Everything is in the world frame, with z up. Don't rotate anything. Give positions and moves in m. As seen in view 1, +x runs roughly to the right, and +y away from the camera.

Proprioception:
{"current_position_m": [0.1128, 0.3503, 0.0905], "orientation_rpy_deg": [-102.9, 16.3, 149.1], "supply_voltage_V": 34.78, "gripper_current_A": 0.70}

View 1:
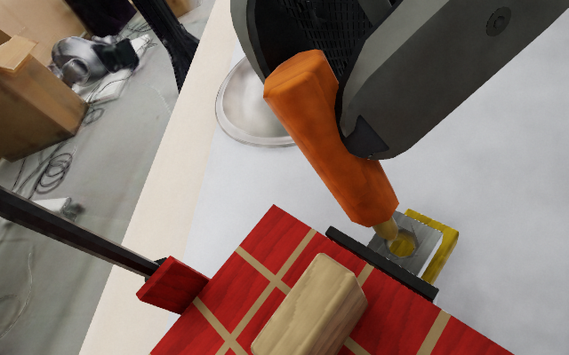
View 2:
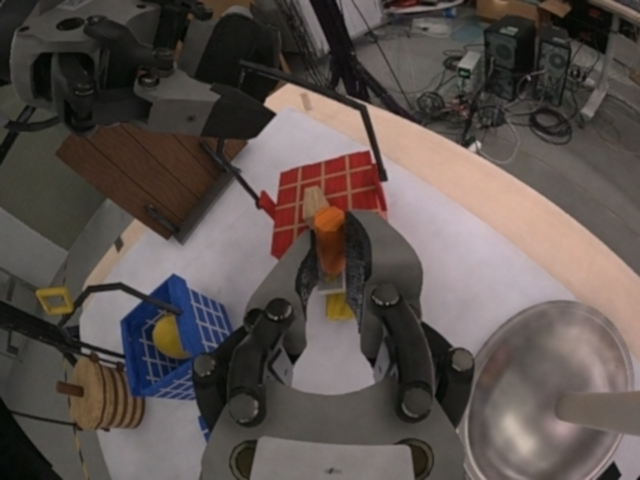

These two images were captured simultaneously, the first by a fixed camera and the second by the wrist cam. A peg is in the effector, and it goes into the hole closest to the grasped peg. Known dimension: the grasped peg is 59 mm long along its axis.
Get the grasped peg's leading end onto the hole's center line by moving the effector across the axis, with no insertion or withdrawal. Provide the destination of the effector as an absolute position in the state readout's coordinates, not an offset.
[0.1154, 0.3487, 0.0905]

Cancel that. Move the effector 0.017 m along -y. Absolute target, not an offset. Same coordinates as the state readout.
[0.1128, 0.3333, 0.0905]
